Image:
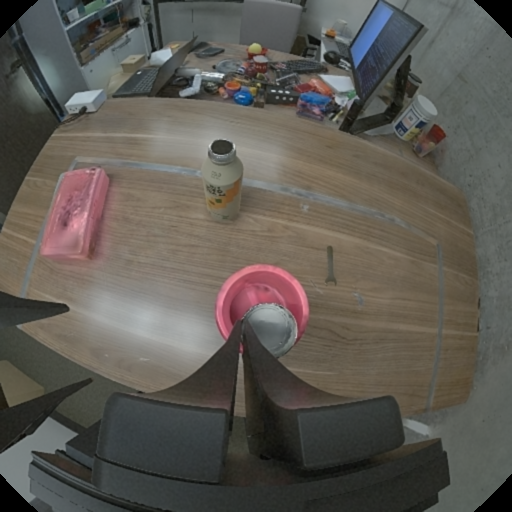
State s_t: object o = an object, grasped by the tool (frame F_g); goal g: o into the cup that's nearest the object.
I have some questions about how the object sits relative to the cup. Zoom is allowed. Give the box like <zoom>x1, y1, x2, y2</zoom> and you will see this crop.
<zoom>160, 260, 370, 470</zoom>
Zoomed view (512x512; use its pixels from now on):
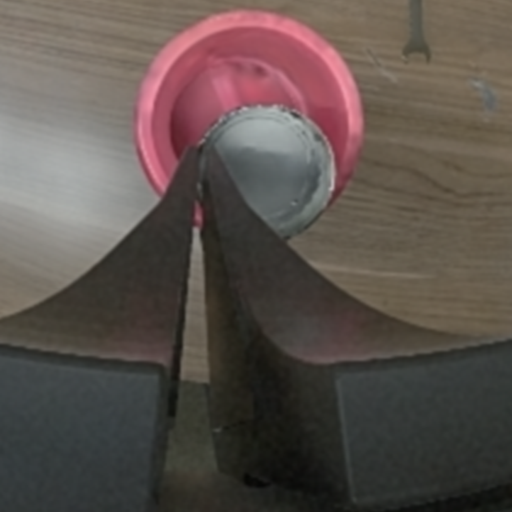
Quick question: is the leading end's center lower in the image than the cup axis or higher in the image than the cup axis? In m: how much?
0.013 m lower
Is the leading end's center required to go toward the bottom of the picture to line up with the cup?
No
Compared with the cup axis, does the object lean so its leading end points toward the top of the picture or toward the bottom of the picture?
Up
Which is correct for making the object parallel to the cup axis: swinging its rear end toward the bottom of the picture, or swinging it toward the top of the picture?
Up
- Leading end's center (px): (258, 167)
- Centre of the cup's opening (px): (252, 124)
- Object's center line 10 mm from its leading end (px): (263, 173)
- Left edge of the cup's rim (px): (151, 122)
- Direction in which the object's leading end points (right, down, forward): [-0.09, 0.16, 0.98]
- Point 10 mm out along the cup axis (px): (257, 122)
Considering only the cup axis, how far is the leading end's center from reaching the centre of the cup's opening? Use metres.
Unclear from nearly end-on: about 0.000 to 0.016 m. A side view would help.
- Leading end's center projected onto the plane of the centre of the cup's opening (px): (255, 166)
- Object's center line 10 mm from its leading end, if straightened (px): (263, 168)
